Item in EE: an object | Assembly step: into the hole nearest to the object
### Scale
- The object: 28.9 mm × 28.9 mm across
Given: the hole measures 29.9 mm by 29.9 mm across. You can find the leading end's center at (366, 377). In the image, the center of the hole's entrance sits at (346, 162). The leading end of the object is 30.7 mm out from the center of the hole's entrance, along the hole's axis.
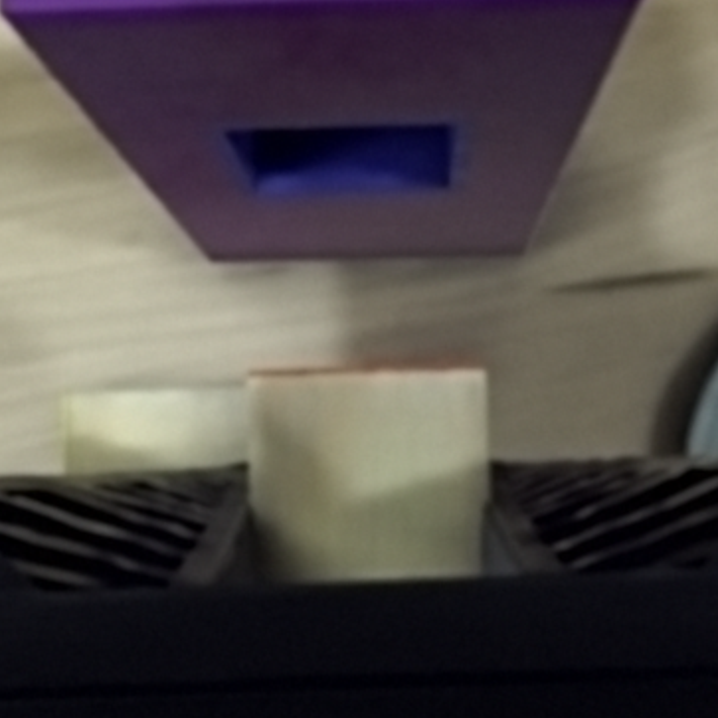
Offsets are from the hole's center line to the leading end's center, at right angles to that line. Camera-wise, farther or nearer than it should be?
Nearer
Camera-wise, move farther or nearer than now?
Farther
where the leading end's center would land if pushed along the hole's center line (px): (363, 154)
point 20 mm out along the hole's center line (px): (348, 303)
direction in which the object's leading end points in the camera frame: [-0.03, -1.00, 0.09]
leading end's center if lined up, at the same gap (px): (349, 380)
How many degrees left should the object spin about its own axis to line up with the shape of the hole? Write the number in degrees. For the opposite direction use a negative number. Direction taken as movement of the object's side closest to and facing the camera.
2
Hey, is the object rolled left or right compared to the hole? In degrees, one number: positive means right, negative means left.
2
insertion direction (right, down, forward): [-0.01, -0.99, 0.11]
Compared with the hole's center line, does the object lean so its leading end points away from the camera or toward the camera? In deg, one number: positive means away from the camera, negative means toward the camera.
-1
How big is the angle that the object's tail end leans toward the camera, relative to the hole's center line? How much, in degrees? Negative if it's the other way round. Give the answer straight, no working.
-1
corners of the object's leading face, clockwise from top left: (247, 370), (485, 363), (464, 383), (267, 388)
